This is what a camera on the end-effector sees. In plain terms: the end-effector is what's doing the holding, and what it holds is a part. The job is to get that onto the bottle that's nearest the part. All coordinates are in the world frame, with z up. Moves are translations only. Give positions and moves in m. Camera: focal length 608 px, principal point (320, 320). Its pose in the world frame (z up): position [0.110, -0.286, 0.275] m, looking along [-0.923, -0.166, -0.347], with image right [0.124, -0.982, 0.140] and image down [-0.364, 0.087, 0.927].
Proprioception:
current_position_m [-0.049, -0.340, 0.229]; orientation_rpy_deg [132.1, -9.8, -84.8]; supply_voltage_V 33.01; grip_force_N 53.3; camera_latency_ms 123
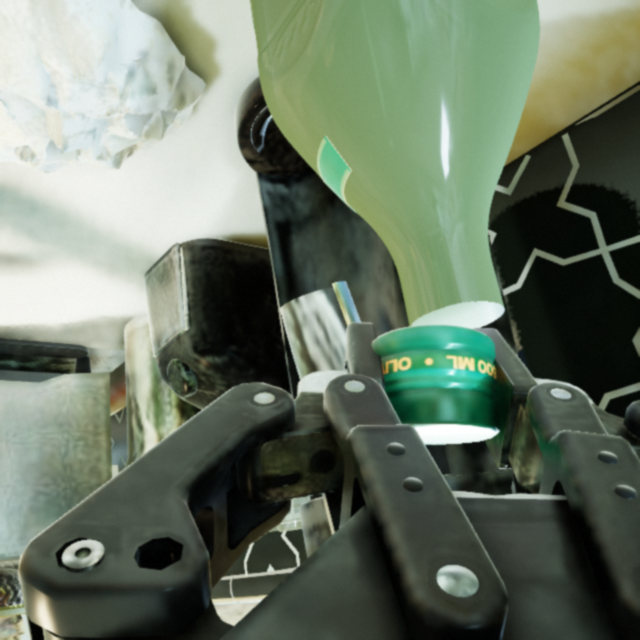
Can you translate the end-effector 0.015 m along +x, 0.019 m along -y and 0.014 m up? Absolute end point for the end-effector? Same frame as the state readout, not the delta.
[-0.034, -0.359, 0.243]
